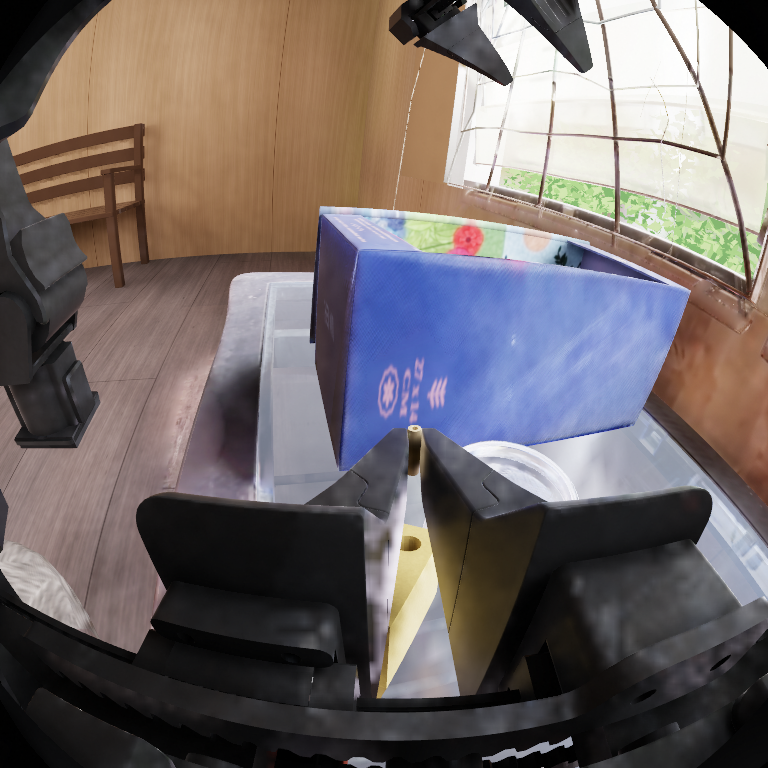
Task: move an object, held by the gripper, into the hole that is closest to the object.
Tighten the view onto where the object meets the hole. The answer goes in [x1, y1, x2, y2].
[340, 410, 520, 590]
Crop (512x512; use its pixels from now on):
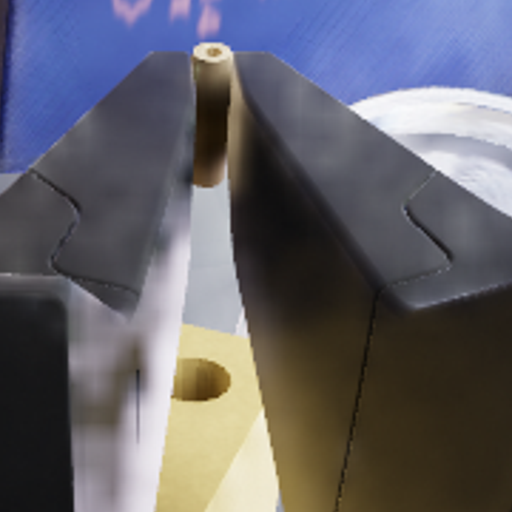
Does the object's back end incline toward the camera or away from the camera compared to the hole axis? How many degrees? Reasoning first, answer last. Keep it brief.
If it were straight, the object would be seen about 65° from end-on
It's seen about 54° from end-on
Its back end leans 65 - 54 = 11° toward the camera, so its leading end points away from the camera
So: Toward, 11°
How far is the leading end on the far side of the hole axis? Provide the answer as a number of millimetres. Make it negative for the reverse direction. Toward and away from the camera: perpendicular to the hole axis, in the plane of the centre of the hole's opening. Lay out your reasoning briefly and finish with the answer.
Leading end at [206, 178], hole at [192, 379]
Gap along the axis ≈ 25.9 mm
Pushed straight in, it lands at [194, 376]
Its miss has a component of 3.0 px away from the camera
Scale that way ≈ 4.9 px/mm
Offset = 3.0 / 4.9 = 0.6 mm
So: 0.6
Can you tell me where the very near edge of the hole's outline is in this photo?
[190, 402]
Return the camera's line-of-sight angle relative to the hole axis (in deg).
54°
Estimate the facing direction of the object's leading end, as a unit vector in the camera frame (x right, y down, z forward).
[0.00, 0.92, 0.39]
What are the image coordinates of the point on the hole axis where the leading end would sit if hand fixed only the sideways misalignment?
[204, 180]
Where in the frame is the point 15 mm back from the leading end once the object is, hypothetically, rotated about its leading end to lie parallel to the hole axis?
[213, 44]
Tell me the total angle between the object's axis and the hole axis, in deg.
11°
